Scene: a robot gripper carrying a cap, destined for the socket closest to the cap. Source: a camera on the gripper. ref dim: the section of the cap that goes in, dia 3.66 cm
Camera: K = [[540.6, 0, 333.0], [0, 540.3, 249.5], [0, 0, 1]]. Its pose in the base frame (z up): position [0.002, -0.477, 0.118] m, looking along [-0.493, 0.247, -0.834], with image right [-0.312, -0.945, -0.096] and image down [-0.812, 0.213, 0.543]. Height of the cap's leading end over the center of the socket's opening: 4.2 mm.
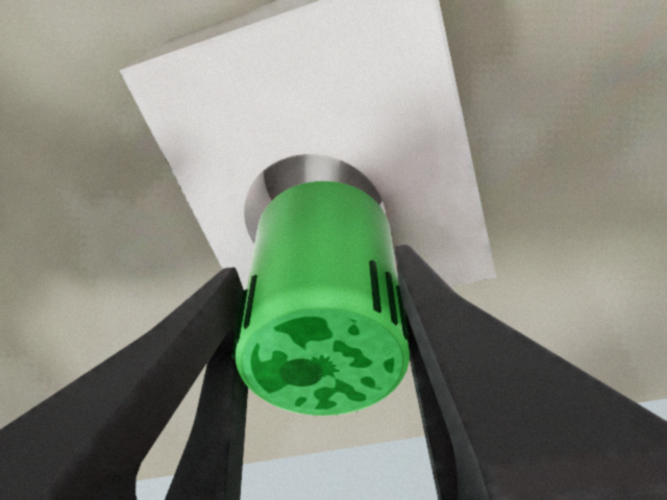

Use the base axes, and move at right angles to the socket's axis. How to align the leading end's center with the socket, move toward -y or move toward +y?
+y
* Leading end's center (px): (323, 237)
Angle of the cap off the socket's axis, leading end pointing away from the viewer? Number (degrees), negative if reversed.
-3.7
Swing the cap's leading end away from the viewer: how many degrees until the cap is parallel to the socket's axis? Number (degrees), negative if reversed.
3.7
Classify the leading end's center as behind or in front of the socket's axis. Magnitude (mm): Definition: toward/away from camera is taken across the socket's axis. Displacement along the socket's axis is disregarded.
2.0 mm behind
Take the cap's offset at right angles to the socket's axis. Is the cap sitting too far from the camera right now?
Yes
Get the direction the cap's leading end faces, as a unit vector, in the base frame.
[0.12, 0.07, -0.99]
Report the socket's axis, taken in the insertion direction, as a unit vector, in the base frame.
[0.00, 0.00, -1.00]
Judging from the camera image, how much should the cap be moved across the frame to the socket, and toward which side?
3.6 mm toward the left
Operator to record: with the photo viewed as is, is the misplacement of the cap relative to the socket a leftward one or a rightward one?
Rightward
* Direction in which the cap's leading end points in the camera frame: [-0.01, -0.62, 0.79]
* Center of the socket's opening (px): (314, 220)
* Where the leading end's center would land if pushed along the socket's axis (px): (325, 229)
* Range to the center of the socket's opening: 15.1 cm
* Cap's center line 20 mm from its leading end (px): (323, 286)
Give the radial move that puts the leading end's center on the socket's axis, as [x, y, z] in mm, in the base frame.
[3.6, 2.1, 0.0]
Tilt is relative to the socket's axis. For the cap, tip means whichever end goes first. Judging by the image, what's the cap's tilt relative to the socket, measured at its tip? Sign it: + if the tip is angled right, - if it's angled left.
-6.9°
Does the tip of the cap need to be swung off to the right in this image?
Yes.
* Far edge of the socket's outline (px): (301, 276)
